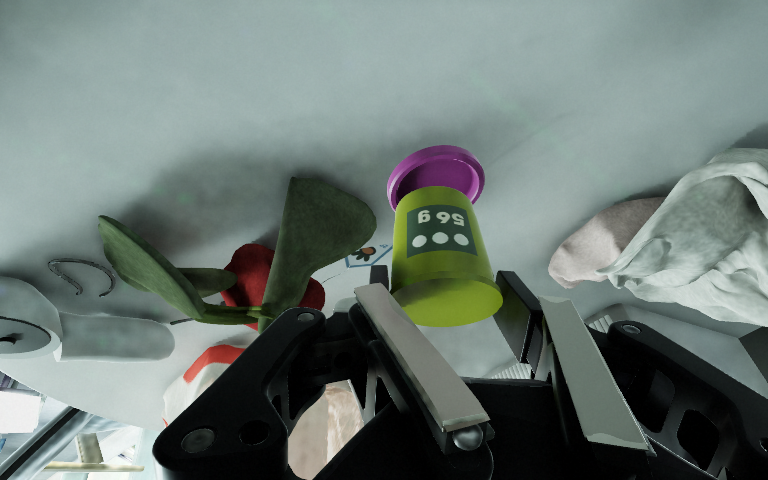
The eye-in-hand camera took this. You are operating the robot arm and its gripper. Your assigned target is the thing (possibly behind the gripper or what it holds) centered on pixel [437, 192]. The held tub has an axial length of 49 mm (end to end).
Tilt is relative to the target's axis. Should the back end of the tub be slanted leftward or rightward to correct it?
It should be slanted rightward.
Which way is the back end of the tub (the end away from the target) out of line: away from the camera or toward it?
Away from the camera
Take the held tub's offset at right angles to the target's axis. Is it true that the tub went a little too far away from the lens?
No
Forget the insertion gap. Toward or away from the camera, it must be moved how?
Away from the camera
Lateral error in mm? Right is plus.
-4.4 mm
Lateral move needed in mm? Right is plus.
4.4 mm
